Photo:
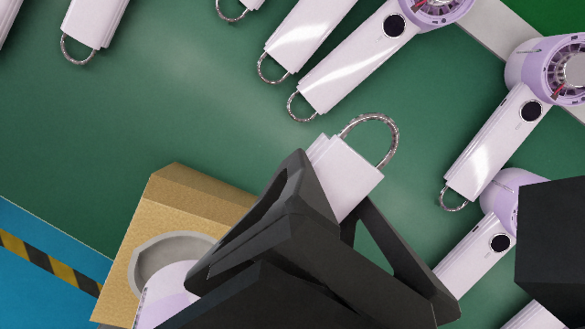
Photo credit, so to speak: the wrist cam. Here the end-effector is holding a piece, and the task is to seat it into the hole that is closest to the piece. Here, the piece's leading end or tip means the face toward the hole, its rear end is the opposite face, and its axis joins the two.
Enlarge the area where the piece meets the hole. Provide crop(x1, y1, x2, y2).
crop(70, 89, 310, 329)
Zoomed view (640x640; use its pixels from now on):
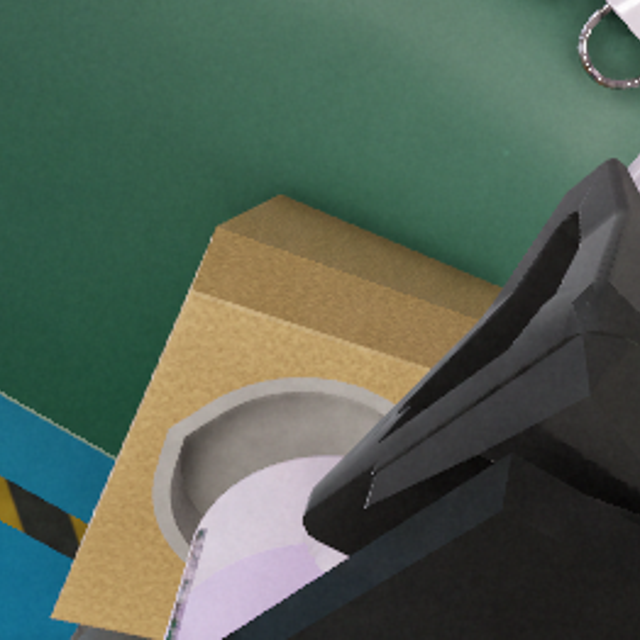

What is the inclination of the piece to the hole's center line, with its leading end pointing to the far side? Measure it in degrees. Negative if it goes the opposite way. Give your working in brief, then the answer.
If it were straight, the piece would be seen about 43° from end-on
It's seen about 44° from end-on
Its rear end leans 44 - 43 = 1° to the far side, so its leading end points to the near side
=> -1

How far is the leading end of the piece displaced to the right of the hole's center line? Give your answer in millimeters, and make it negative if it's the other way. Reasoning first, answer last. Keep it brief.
Leading end at (327, 554), hole at (300, 494)
Gap along the axis ≈ 34.8 mm
Pushed straight in, it lands at (334, 465)
Its miss has a component of 31.0 px right
Scale that way ≈ 3.67 px/mm
Offset = 31.0 / 3.67 = 8.4 mm
=> 8.4

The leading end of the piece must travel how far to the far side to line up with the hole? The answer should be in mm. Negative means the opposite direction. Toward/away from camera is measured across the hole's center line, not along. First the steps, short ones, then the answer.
Leading end at (327, 554), hole at (300, 494)
Gap along the axis ≈ 34.8 mm
Pushed straight in, it lands at (334, 465)
Its miss has a component of 29.2 px to the near side
Scale that way ≈ 2.89 px/mm
Offset = 29.2 / 2.89 = 10.1 mm
=> 10.1

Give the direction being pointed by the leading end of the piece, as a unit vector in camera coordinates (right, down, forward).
[-0.17, -0.40, 0.90]

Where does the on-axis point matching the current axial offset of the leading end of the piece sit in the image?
(288, 586)
